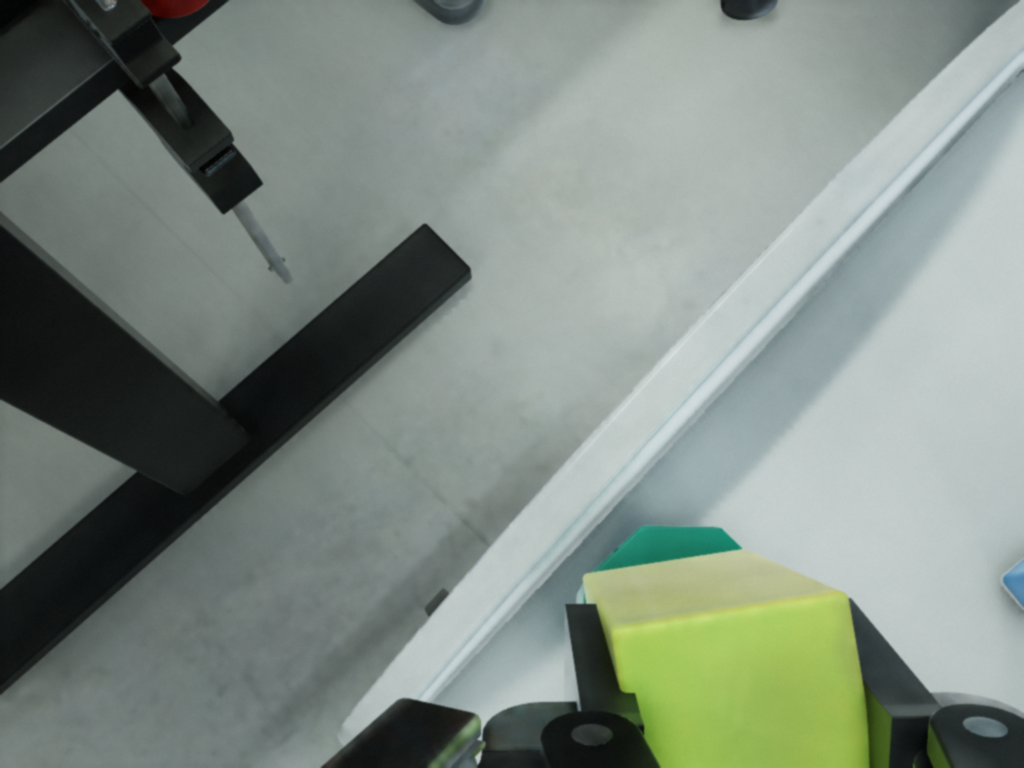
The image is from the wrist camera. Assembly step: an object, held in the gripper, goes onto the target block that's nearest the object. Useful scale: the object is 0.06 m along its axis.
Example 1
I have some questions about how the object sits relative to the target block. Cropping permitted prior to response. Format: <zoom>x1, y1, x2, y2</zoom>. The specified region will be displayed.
<zoom>360, 298, 830, 768</zoom>
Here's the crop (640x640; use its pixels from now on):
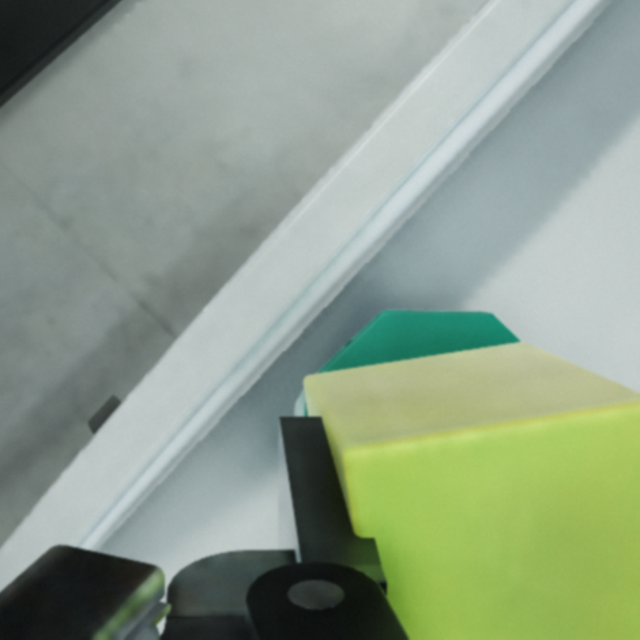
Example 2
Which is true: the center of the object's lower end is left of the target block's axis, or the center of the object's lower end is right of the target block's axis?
Left
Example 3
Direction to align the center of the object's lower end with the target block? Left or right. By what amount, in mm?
Right, 3.2 mm
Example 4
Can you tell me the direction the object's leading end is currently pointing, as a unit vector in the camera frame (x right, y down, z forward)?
[0.00, 0.06, 1.00]
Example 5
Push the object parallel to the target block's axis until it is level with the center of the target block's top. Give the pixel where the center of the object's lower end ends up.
(417, 472)
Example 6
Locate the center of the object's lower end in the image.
(432, 469)
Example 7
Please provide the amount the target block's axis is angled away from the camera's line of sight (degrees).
8°
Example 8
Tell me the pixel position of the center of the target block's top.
(439, 443)
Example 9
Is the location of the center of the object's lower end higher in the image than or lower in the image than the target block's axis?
Lower
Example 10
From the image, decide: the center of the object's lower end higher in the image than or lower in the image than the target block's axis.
Lower
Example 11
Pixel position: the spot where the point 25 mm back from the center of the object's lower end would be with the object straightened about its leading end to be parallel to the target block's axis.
(460, 462)
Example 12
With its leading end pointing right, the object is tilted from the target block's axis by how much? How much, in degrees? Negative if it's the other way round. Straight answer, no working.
-1
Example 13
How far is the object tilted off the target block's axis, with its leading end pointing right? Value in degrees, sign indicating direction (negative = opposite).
-1
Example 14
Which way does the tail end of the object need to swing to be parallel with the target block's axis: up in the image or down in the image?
Up
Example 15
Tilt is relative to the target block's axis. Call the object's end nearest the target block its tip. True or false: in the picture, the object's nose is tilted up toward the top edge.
True
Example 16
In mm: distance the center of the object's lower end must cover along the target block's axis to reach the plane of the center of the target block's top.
Unclear when looking along the axis: about 6 to 29 mm. A look from the side would help.
